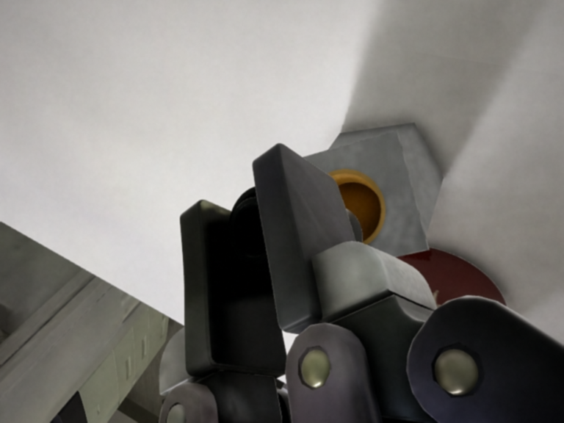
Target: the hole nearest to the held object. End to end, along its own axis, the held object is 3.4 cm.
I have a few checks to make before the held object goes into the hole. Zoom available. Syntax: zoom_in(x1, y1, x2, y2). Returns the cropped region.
zoom_in(240, 100, 450, 310)
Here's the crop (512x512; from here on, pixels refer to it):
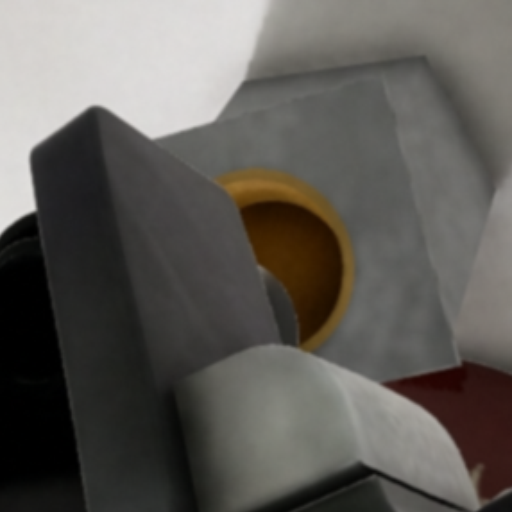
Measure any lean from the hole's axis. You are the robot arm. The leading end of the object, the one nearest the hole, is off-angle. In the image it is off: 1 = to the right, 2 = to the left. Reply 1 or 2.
1
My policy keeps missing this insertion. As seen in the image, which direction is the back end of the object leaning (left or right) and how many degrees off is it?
Left, 23 degrees
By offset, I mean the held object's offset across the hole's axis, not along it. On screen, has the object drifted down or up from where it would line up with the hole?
Down
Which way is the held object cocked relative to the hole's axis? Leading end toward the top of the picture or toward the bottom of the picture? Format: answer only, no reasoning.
down
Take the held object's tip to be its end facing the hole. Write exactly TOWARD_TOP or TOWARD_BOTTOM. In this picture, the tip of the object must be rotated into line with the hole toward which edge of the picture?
TOWARD_TOP
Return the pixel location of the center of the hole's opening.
[255, 267]
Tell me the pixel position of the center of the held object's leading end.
[234, 334]
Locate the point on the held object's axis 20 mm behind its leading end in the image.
[124, 324]
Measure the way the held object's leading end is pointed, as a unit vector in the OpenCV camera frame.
[0.62, 0.09, 0.78]
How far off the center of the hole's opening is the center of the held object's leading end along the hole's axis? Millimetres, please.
Unclear when looking along the axis: probably 4 to 19 mm. A look from the side would settle it.
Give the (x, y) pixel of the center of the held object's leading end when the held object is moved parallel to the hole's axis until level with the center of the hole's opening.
[253, 336]
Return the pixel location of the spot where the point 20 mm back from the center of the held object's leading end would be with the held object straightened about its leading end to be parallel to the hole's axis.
[203, 332]
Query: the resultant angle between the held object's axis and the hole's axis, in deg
23
